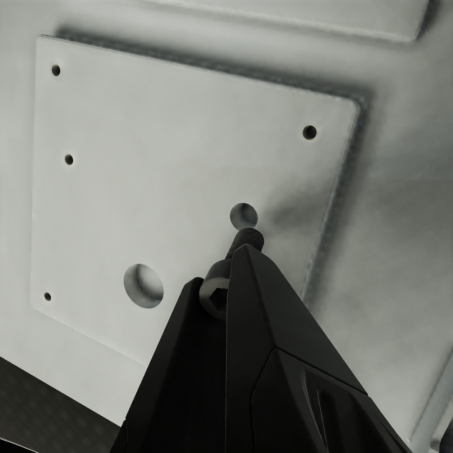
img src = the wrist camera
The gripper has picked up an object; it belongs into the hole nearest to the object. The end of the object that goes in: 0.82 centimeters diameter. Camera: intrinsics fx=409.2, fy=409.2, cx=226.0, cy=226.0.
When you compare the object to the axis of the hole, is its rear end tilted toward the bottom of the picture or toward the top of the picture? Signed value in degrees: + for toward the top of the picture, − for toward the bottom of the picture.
-13

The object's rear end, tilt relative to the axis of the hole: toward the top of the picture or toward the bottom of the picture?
Down

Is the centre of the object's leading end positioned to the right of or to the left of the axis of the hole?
Right

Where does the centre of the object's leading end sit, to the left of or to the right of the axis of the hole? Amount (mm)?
5.0 mm right

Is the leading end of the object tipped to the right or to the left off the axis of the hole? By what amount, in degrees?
9° left

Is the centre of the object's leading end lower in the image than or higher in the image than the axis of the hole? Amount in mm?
4.2 mm lower

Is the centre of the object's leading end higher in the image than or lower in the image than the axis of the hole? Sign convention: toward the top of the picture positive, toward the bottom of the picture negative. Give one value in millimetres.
-4.2
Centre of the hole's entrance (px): (243, 217)
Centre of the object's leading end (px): (249, 239)
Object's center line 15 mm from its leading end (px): (238, 268)
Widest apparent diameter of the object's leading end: 29 px
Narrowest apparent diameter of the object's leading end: 24 px
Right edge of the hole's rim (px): (257, 219)
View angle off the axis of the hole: 26°
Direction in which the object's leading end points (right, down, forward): [0.25, -0.47, 0.84]
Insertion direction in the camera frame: [0.41, -0.25, 0.87]

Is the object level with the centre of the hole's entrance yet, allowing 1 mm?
No
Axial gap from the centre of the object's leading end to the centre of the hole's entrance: 7.3 mm
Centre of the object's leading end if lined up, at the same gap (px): (234, 223)
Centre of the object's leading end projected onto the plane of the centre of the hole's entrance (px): (258, 232)
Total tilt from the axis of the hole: 16°
